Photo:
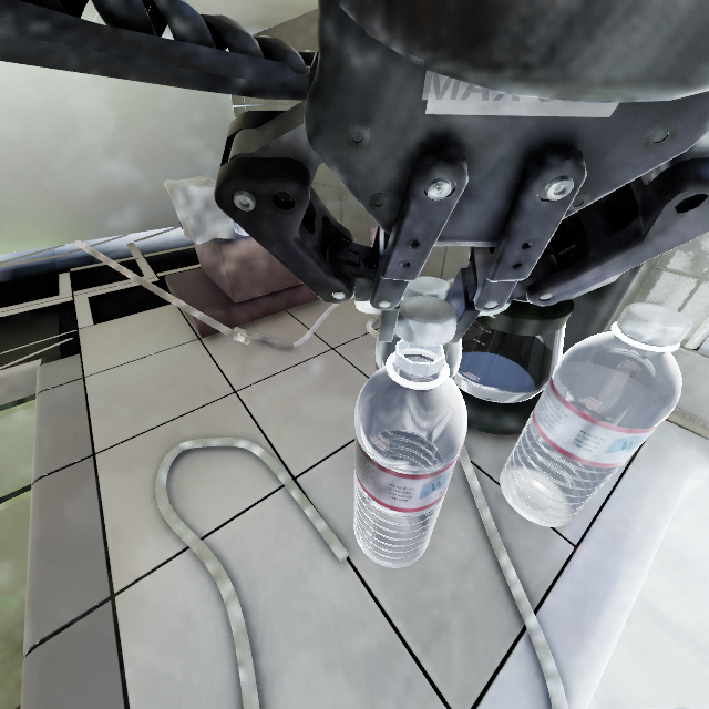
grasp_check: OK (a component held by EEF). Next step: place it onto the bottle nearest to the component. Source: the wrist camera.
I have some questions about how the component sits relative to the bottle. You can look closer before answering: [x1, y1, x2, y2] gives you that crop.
[360, 300, 480, 420]
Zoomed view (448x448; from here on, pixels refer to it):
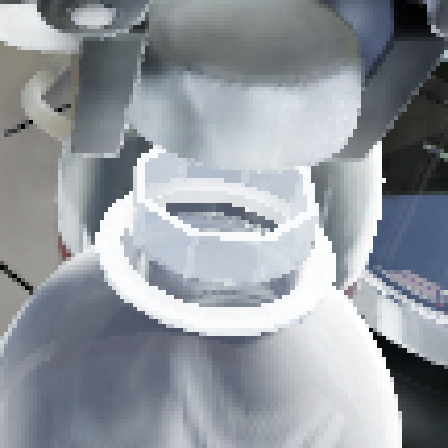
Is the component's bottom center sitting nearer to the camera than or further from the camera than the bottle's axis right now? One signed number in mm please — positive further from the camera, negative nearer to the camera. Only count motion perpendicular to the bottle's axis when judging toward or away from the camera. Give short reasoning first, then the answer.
Bottom at (235, 108), bottle at (224, 183)
Gap along the axis ≈ 7.1 mm
Pushed straight on, it lands at (228, 153)
Its miss has a component of 30.7 px further from the camera
Scale that way ≈ 4.33 px/mm
Offset = 30.7 / 4.33 = 7.1 mm
So: 7.1
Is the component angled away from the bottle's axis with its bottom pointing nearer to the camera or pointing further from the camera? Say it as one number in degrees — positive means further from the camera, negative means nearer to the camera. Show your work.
Bottom at (235, 108)
10 mm back along its center line: (246, 40)
If it were straight, that would be at (246, 41)
The difference has a component of 0.8 px further from the camera
At about 3.88 px/mm, that's 0.8 / 3.88 = 0.2 mm
Its tail end leans asin(0.2 / 10) = 1° that way, so its bottom points nearer to the camera
So: -1
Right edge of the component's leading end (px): (354, 124)
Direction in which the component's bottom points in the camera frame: [0.00, 0.81, 0.59]
